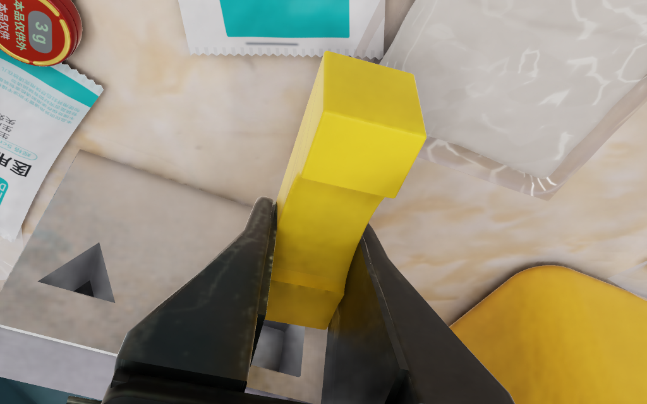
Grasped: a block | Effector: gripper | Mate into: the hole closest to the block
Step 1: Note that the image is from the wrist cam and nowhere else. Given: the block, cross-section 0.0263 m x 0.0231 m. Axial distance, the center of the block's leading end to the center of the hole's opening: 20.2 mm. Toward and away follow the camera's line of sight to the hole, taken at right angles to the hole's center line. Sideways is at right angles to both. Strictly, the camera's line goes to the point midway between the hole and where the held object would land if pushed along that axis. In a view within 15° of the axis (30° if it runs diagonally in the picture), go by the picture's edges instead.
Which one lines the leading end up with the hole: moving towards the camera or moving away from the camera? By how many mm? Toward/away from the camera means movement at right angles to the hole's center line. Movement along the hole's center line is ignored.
Towards, 2 mm

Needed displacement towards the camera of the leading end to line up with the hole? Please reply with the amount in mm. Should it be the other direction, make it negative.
+2

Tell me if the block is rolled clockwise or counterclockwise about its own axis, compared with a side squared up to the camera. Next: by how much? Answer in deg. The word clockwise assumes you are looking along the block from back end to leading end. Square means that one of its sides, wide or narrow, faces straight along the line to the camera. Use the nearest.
Counterclockwise, 15°

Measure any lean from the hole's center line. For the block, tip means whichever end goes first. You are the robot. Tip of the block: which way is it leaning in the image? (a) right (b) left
a

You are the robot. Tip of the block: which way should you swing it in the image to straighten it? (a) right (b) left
b

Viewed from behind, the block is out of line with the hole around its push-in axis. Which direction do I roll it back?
Clockwise

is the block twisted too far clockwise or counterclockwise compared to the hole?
counterclockwise
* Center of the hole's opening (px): [268, 327]
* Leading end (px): [291, 289]
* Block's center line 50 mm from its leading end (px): [338, 175]
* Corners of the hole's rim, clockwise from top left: [237, 280], [307, 301], [300, 377], [222, 357]
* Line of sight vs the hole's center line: 35°
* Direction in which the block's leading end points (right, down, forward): [-0.28, 0.69, 0.66]
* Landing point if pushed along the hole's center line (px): [269, 320]
